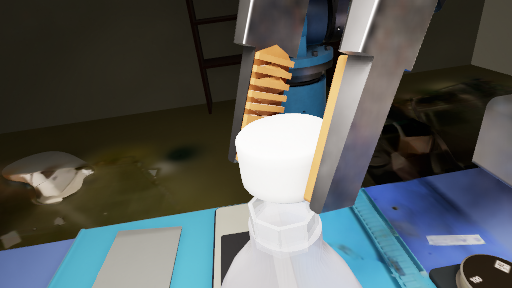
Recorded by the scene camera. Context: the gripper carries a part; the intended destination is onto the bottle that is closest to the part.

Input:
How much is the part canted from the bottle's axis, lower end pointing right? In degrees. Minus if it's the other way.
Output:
+1
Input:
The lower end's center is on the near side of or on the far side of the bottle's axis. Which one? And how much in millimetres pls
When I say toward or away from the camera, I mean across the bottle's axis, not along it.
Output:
1 mm to the near side
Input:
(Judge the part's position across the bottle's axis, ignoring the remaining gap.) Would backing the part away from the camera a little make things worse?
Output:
No
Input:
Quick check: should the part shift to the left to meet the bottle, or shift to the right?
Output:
It should shift to the left.
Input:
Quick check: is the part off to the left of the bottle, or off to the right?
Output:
It's off to the right.
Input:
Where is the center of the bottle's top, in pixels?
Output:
[282, 204]
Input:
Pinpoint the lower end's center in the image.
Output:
[288, 175]
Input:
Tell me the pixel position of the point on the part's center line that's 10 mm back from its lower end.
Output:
[285, 149]
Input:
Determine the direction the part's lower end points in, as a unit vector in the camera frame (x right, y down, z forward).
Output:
[0.13, 0.88, 0.46]
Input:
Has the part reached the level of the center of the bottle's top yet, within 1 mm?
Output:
No
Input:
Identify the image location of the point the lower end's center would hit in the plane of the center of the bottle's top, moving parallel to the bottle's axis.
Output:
[290, 205]
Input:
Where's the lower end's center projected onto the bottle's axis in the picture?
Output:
[279, 175]
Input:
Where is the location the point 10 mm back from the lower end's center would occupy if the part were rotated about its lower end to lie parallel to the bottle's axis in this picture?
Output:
[286, 149]
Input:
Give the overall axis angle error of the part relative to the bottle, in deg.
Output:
1
